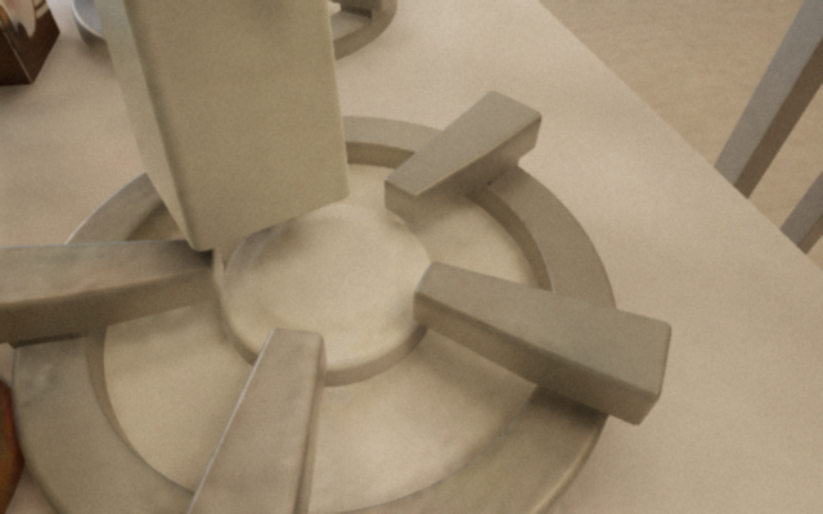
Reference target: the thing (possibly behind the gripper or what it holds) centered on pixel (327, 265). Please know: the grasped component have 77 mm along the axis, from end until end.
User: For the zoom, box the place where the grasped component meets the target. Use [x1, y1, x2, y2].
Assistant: [0, 0, 480, 480]
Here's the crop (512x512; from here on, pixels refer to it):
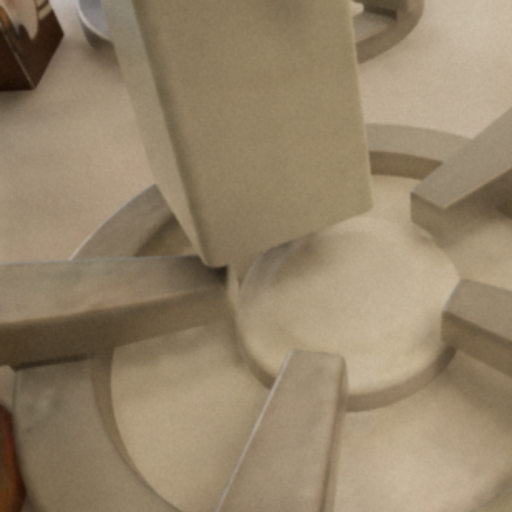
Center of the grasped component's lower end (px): [263, 193]
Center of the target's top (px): [349, 283]
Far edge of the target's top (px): [335, 225]
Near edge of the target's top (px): [366, 352]
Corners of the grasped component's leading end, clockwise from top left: [151, 177], [303, 132], [379, 208], [209, 273]
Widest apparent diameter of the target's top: 171 px
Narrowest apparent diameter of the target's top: 127 px
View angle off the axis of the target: 41°
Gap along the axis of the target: 16.2 mm
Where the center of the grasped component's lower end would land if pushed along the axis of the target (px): [277, 249]
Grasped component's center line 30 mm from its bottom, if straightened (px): [227, 50]
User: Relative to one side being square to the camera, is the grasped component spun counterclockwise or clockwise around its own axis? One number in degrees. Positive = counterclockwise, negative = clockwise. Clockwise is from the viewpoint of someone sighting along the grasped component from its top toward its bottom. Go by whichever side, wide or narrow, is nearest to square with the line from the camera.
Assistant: 16
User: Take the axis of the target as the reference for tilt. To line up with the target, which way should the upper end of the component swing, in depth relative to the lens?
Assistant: Toward the lens
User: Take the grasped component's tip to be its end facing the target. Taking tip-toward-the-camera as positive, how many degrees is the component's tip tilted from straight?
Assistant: 4 degrees
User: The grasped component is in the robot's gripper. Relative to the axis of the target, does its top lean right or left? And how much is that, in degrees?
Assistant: Right, 2°
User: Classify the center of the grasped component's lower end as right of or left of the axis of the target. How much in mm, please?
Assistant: Left, 13.5 mm
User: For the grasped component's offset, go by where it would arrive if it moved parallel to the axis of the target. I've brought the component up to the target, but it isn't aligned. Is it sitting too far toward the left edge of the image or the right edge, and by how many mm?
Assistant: The left edge, 13.5 mm
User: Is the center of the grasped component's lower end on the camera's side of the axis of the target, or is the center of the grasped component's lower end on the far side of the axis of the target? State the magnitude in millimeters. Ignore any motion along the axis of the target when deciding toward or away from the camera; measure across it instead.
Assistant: Far side, 13.6 mm
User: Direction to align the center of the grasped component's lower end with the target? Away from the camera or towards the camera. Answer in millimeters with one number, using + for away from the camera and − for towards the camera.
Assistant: -13.6
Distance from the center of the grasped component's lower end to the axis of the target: 19.1 mm
